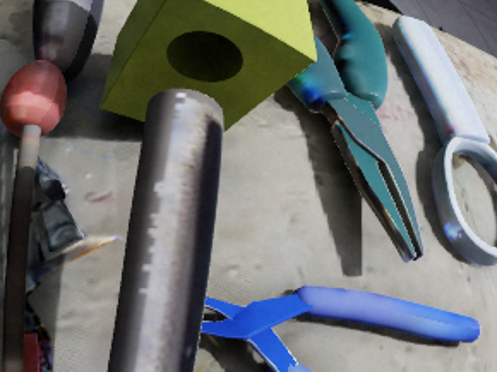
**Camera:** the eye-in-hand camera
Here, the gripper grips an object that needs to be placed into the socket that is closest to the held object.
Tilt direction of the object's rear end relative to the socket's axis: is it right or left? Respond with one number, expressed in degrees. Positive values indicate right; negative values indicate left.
-0.8
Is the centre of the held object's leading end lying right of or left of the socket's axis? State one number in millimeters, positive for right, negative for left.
-3.6
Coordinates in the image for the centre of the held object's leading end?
(185, 109)
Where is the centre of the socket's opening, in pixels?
(204, 58)
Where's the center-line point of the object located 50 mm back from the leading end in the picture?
(160, 319)
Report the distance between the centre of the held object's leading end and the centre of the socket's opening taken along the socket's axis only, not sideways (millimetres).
18.9 mm
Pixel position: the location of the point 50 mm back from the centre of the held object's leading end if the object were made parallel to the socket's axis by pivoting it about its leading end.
(163, 318)
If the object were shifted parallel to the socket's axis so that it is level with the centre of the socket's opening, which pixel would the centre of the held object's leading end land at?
(190, 56)
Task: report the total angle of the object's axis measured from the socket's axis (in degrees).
4.7°
